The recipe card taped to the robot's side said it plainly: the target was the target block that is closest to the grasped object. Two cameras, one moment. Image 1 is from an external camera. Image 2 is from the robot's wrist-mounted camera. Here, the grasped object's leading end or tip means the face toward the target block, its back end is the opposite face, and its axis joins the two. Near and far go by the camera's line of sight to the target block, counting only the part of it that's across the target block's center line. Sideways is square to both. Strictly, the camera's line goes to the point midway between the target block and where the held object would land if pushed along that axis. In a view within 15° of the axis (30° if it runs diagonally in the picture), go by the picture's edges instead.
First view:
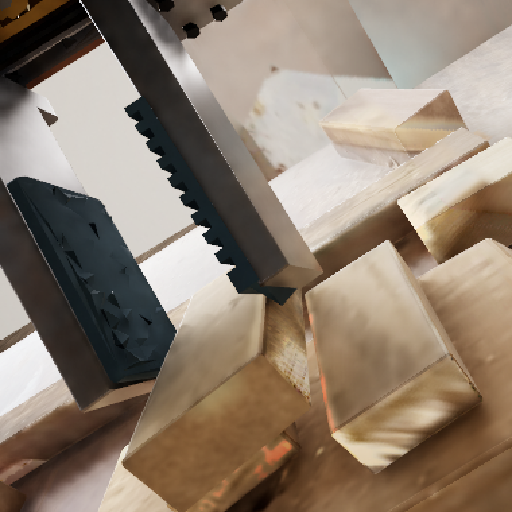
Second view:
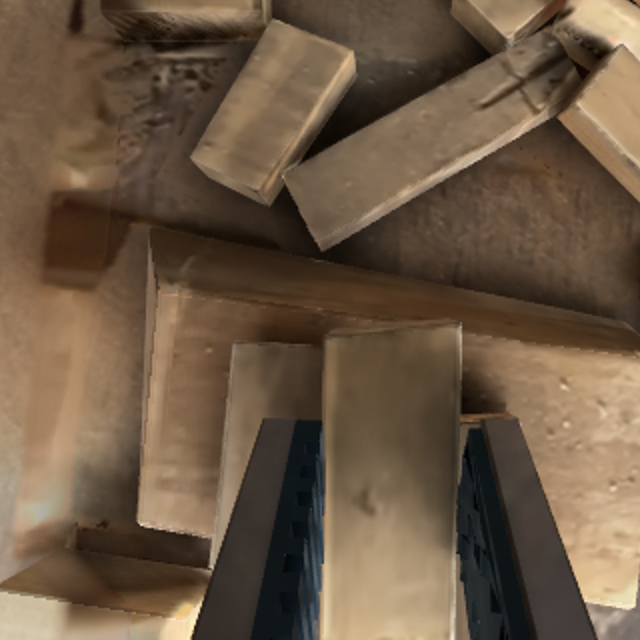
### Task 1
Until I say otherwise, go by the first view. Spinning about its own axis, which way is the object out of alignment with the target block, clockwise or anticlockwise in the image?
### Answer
It's out anticlockwise.
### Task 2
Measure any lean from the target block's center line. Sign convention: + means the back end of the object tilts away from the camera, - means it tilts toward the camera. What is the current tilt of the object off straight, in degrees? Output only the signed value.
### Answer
+9
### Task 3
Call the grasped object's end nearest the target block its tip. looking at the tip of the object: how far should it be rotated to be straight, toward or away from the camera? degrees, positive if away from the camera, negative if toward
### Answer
+9°
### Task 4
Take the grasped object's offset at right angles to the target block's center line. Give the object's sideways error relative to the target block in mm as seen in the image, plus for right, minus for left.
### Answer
-20.4 mm
